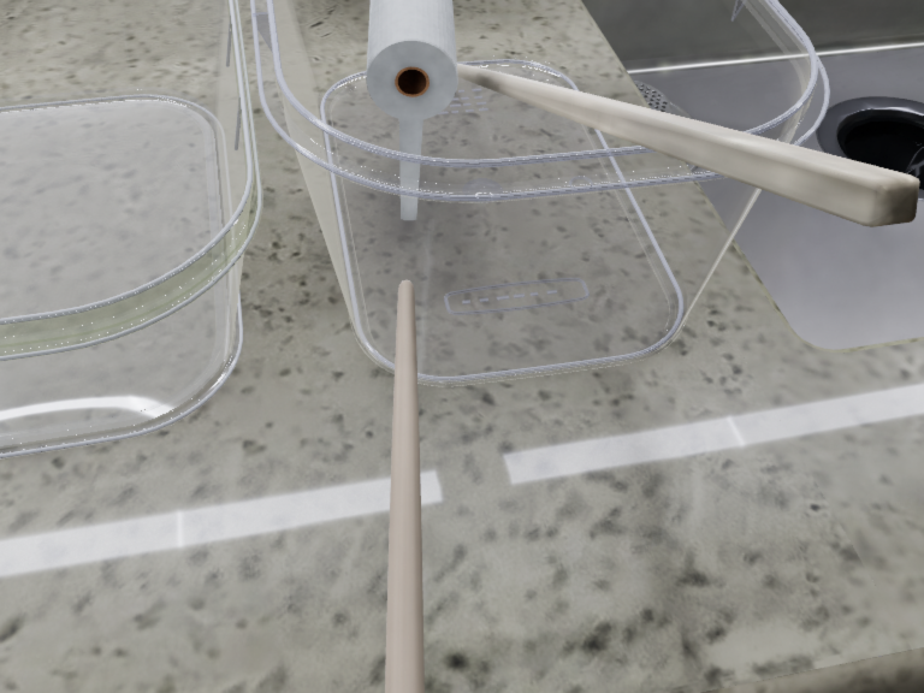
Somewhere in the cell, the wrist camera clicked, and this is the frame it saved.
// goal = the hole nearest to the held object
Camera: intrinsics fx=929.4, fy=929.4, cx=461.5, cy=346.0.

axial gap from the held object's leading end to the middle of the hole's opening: 77.4 mm
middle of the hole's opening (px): [412, 82]
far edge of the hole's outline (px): [412, 94]

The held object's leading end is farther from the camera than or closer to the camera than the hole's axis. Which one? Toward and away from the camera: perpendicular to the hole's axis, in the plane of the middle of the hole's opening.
farther

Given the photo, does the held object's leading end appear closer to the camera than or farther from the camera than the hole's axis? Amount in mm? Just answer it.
farther, 2.2 mm
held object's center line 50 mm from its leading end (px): [405, 469]
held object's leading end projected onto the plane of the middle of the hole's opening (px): [406, 89]
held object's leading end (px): [406, 282]
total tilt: 1 degree
